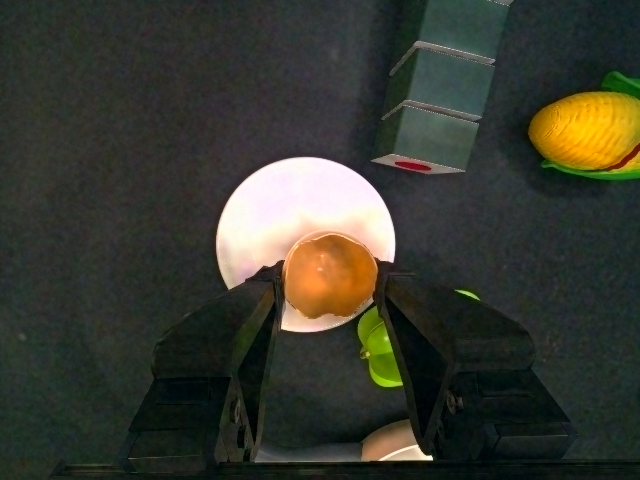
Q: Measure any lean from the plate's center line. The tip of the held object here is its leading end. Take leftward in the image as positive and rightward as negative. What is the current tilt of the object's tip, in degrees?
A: 4°

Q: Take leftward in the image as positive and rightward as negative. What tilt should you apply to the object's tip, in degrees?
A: -4°

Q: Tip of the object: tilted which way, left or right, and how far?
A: 4° to the left

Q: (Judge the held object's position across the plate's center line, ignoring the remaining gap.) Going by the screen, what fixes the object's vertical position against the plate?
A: Bring it higher

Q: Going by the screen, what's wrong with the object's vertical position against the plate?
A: It's low

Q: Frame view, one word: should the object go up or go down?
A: up

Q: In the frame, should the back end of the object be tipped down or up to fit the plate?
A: up

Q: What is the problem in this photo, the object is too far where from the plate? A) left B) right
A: B

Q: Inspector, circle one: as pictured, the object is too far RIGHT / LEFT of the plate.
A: Right

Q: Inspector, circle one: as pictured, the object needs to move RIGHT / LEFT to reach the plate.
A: Left
